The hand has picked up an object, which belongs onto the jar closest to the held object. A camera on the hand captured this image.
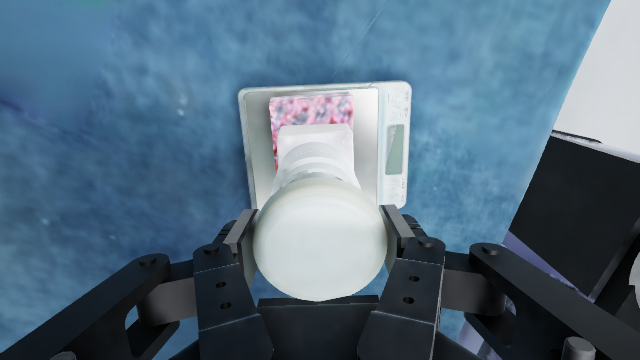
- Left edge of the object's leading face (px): (256, 238)
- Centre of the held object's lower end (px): (319, 234)
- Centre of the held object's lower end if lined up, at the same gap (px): (319, 235)
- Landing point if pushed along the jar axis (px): (317, 209)
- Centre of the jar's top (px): (317, 209)

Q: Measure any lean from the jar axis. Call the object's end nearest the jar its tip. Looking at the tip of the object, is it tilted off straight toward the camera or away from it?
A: Toward

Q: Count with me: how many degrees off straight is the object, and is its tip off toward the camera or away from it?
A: 4.6 degrees, toward the camera.

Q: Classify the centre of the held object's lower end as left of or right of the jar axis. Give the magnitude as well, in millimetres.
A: Right, 0.3 mm
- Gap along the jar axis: 26.2 mm
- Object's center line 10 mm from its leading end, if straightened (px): (320, 246)
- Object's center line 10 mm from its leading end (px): (320, 248)
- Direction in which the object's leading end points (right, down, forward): [-0.01, -0.42, 0.91]
